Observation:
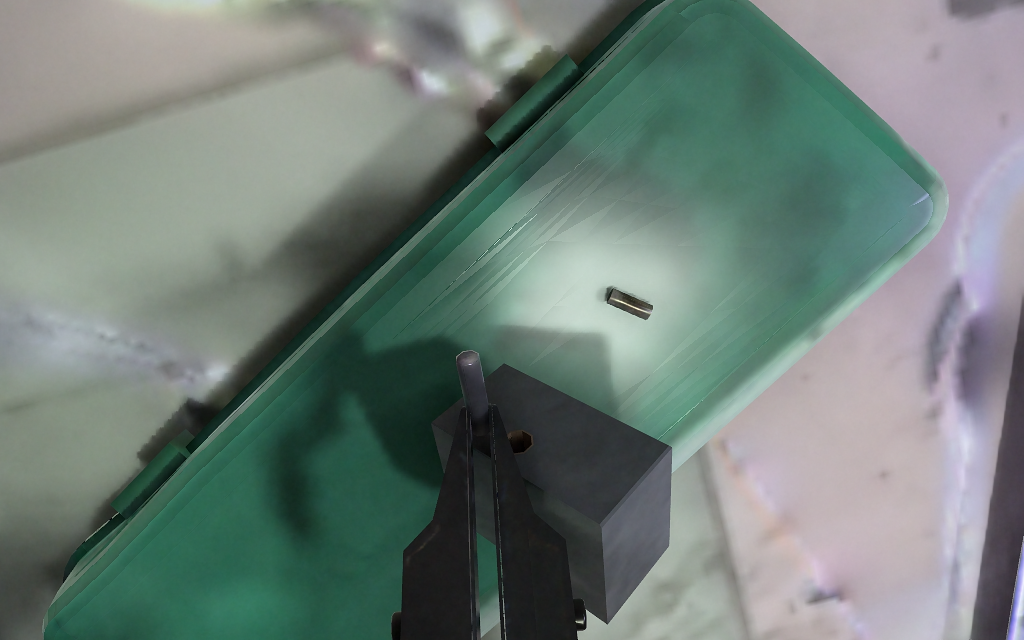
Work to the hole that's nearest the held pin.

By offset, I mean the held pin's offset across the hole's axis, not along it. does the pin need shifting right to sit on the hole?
yes
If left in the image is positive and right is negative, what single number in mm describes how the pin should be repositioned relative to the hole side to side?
-6.9 mm
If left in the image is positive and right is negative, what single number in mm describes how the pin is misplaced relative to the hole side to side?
+6.9 mm
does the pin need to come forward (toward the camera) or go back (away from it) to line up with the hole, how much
forward, 1.6 mm
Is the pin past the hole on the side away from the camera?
Yes
